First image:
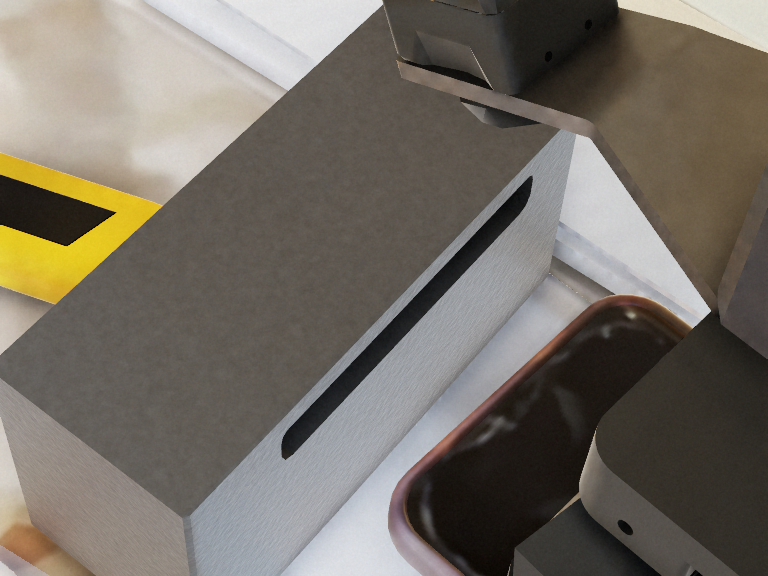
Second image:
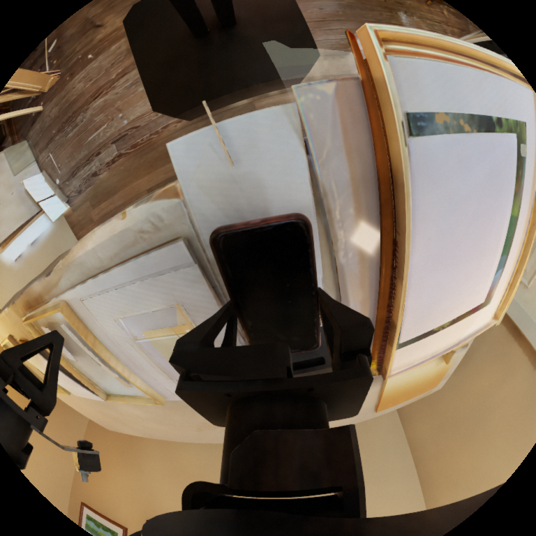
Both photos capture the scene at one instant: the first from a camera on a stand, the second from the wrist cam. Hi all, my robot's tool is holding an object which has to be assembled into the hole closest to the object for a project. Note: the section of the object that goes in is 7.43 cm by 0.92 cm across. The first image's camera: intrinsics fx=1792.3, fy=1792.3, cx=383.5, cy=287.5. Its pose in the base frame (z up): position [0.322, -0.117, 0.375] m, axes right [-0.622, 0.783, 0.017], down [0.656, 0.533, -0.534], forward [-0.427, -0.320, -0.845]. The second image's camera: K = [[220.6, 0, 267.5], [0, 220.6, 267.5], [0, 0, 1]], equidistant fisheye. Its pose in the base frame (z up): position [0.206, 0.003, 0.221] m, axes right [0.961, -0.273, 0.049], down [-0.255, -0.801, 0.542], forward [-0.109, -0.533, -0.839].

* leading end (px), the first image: (496, 394)
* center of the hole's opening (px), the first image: (412, 313)
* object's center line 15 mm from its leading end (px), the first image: (557, 443)
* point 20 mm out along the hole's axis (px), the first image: (498, 371)
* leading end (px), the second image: (287, 351)
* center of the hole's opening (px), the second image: (292, 366)
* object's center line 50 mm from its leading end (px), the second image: (280, 321)
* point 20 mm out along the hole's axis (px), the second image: (288, 358)
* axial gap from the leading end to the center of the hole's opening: 20.1 mm
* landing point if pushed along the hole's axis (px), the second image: (290, 360)
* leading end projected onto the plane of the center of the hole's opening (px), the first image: (412, 336)
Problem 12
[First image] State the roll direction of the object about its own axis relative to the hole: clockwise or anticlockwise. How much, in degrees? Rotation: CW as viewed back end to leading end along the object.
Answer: clockwise, 3°
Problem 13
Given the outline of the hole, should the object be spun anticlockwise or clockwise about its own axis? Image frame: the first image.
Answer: anticlockwise
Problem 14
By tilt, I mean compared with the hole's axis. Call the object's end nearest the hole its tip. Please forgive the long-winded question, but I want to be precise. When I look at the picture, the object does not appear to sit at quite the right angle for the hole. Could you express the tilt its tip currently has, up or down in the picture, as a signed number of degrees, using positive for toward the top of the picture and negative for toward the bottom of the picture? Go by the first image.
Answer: +4°
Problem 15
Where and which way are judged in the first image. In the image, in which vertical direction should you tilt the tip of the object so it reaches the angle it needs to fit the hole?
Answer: Down
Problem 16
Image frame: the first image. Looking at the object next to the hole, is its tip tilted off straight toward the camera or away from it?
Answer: Its tip is tilted off away from the camera.
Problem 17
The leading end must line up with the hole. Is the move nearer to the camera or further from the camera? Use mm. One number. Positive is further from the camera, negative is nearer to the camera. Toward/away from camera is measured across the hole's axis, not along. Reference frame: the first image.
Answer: -8.0
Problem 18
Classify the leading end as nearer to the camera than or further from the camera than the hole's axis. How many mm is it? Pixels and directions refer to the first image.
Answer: further, 8.0 mm
